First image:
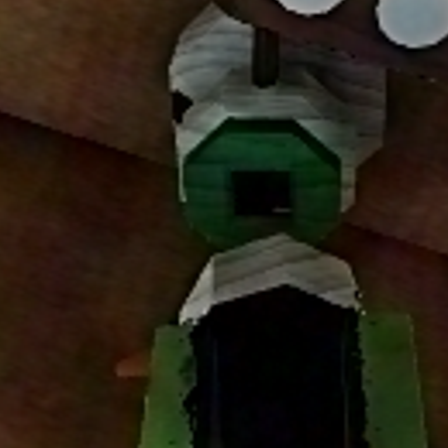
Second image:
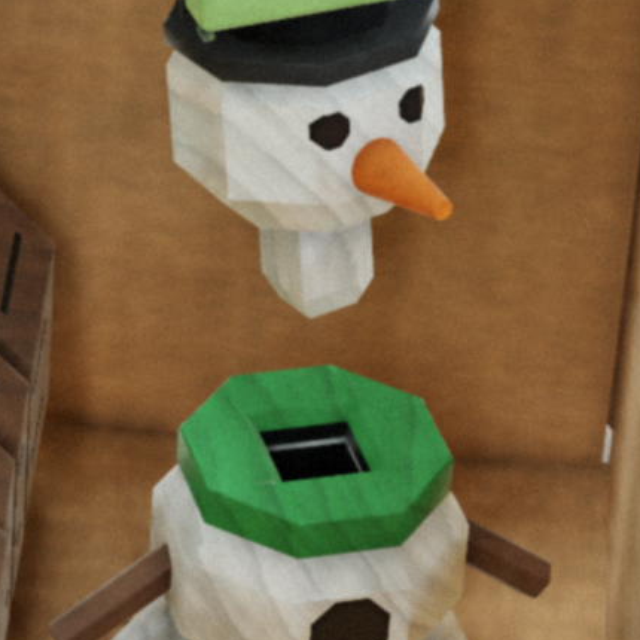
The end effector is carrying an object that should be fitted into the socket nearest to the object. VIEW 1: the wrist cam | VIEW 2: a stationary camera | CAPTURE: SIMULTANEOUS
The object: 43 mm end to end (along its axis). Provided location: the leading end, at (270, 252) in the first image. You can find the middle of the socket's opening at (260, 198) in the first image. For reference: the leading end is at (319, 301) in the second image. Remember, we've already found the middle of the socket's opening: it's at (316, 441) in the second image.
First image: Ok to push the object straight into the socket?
Not yet. Tilt the object's rear end 6 degrees left and 6 degrees to the far side, pivoting on its leading end. Twist it 16 degrees clockwise, as seen from its rear end. Shift the object 2.9 mm left. Then guide it straight in.

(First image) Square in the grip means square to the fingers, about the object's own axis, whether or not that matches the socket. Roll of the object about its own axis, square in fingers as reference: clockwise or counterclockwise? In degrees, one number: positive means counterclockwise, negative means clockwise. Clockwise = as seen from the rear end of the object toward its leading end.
16

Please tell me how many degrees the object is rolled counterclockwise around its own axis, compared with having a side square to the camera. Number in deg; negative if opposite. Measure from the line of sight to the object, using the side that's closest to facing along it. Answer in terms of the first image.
15
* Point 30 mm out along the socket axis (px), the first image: (240, 315)
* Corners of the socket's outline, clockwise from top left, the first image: (226, 170), (291, 171), (293, 225), (230, 223)
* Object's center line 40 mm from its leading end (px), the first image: (281, 419)
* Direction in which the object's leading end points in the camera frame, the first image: [-0.01, -0.44, 0.90]
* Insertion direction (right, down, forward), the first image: [0.12, -0.52, 0.85]
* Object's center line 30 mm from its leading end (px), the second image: (301, 19)
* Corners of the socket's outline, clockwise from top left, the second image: (251, 417), (351, 405), (382, 466), (280, 479)
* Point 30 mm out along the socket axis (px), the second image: (336, 184)
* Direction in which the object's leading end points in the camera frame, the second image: [0.04, 0.87, 0.50]
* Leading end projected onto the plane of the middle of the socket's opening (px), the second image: (309, 424)
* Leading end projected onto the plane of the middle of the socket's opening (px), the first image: (278, 199)

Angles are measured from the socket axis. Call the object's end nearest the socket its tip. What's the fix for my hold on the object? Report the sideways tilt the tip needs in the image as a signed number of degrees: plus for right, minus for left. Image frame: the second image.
-7°

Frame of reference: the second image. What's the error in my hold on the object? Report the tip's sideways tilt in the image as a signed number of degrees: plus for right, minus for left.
7°

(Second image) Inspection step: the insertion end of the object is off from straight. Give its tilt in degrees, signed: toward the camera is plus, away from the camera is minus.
5°

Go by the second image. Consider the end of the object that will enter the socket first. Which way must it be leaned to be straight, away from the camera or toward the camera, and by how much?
Away from the camera, 5°
